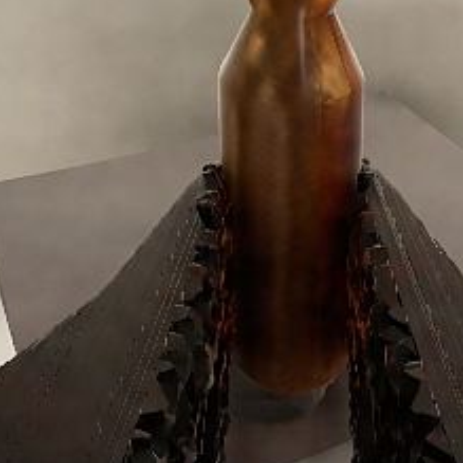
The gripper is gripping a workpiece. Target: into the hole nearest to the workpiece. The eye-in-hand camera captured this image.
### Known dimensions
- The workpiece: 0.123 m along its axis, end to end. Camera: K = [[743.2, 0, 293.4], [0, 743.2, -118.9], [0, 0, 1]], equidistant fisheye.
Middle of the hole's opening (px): (263, 374)
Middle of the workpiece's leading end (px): (289, 360)
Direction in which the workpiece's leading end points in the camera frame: [-0.01, 0.99, 0.12]
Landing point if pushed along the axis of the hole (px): (289, 375)
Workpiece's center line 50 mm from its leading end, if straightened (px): (291, 56)
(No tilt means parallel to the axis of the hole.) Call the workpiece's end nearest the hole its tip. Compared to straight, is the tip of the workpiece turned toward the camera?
Yes
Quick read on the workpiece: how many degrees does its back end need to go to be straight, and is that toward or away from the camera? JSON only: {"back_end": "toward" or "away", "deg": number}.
{"back_end": "toward", "deg": 6}
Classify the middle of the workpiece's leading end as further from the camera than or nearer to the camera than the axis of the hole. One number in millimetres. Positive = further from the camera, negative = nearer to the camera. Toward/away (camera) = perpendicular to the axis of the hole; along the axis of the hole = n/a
0
